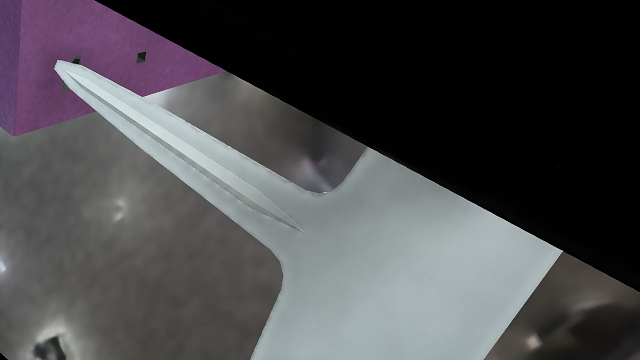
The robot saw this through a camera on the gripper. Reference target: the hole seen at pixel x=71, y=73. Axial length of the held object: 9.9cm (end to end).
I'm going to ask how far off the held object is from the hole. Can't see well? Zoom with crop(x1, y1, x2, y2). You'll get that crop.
crop(0, 0, 230, 230)
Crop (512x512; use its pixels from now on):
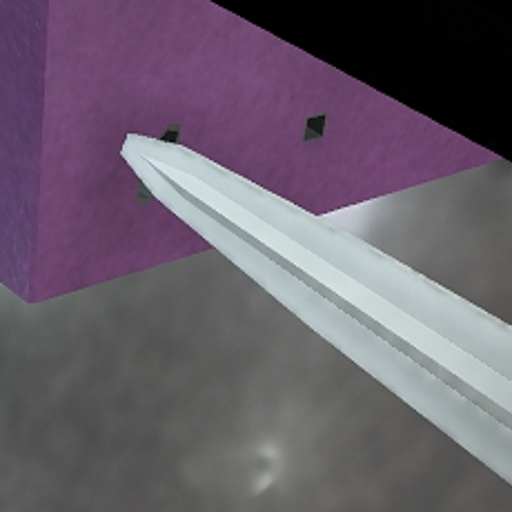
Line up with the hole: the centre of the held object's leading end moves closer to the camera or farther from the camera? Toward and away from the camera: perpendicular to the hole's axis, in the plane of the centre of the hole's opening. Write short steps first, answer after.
Leading end at [128, 143], hole at [158, 164]
Gap along the axis ≈ 5.4 mm
Pushed straight in, it lands at [88, 116]
Its miss has a component of 84.6 px closer to the camera
Scale that way ≈ 7.76 px/mm
Offset = 84.6 / 7.76 = 10.9 mm
Final answer: Farther
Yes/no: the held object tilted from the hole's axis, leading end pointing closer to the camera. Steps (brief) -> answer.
Leading end at [128, 143]
30 mm back along its center line: [380, 314]
If it were straight, that would be at [367, 311]
The difference has a component of 12.6 px farther from the camera
At about 6.14 px/mm, that's 12.6 / 6.14 = 2.1 mm
Its back end leans asin(2.1 / 30) = 4° that way, so its leading end points closer to the camera
Final answer: Yes
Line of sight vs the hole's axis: 49°
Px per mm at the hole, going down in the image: 10.0
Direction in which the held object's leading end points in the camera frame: [-0.82, -0.53, 0.21]
